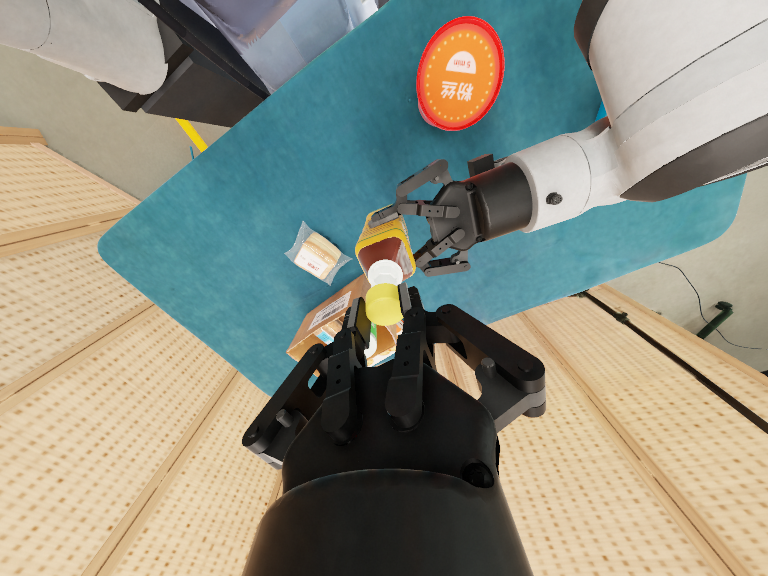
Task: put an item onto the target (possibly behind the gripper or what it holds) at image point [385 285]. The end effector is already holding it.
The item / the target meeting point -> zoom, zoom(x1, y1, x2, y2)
zoom(340, 230, 440, 330)
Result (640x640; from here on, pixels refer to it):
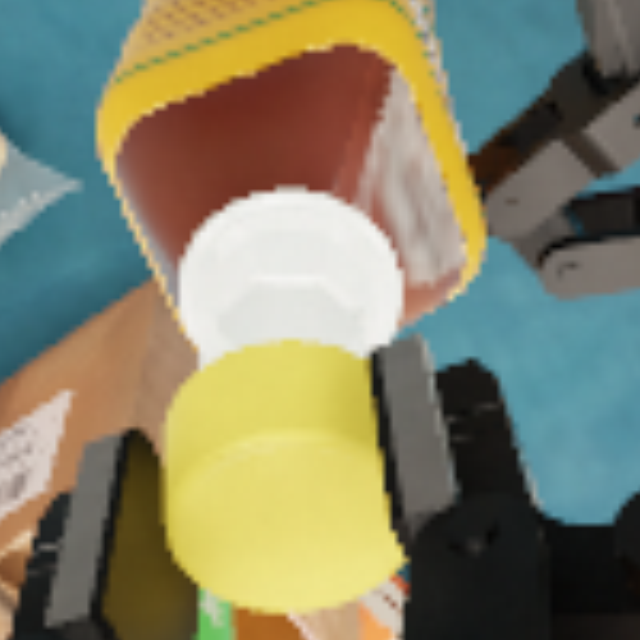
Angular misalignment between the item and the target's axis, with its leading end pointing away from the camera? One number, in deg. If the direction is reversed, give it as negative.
-9
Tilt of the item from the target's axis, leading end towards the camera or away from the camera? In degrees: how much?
towards, 9°
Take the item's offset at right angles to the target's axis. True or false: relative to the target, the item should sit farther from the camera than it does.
False
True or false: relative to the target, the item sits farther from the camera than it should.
True
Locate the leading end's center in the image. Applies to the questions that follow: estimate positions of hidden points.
(286, 433)
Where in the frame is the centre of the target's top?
(288, 353)
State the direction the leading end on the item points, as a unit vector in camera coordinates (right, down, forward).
[-0.05, -0.64, 0.77]
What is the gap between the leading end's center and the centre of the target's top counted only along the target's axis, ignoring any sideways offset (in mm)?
17.3 mm
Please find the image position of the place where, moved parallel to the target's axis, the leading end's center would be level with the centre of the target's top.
(288, 366)
